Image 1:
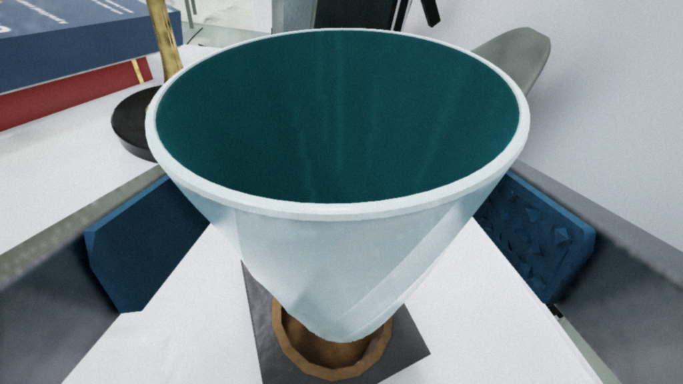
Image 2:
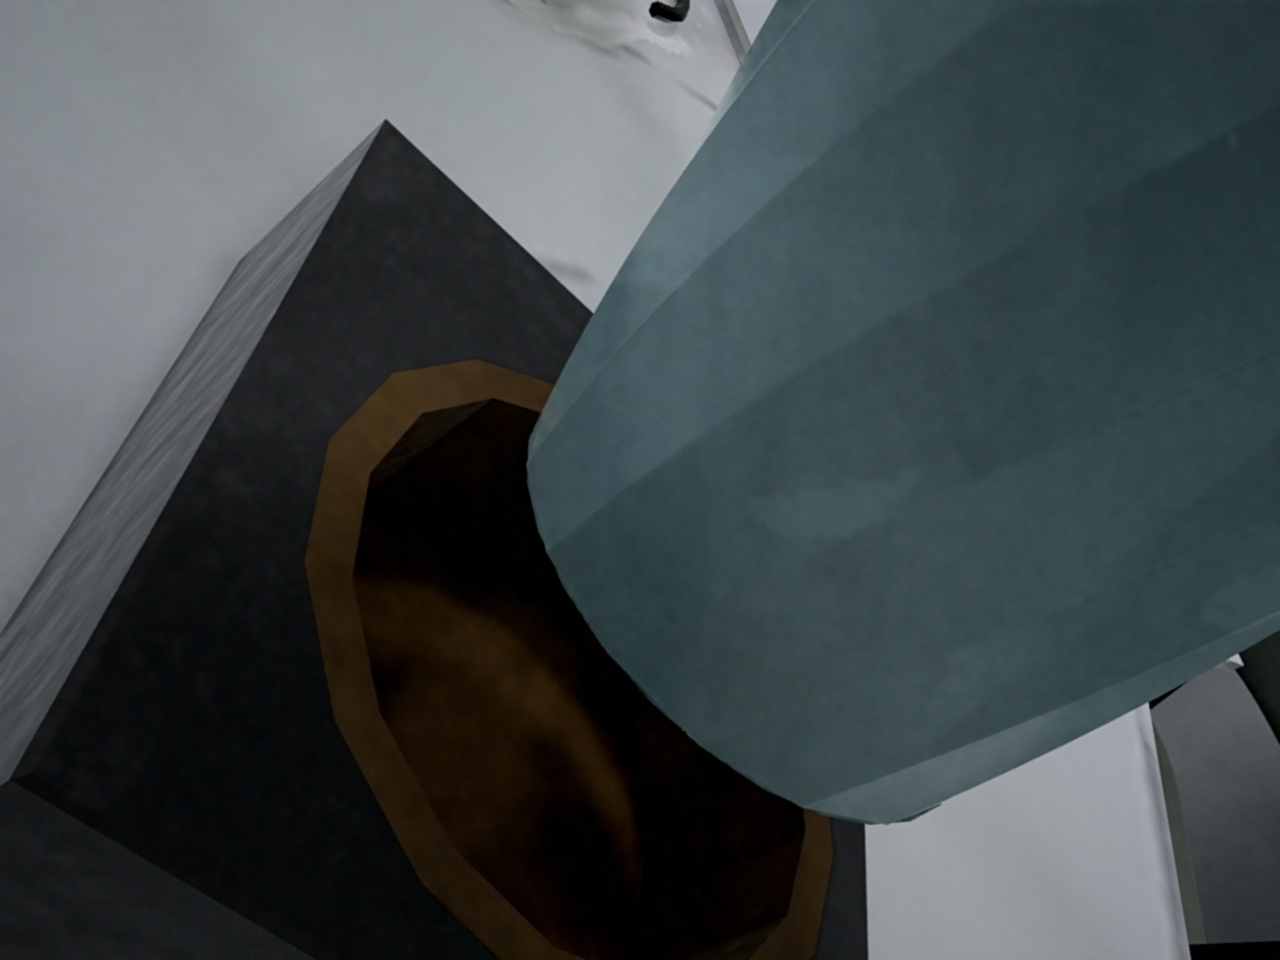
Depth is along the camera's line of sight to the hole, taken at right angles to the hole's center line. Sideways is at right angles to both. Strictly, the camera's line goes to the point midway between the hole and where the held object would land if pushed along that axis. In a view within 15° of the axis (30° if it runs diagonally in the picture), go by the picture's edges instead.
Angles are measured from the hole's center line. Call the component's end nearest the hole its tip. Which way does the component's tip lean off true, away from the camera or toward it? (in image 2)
Away
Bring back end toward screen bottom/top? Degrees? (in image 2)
Toward screen bottom, 13°
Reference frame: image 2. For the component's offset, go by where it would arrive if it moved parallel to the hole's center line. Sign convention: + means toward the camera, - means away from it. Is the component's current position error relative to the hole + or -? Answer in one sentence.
The error is -.
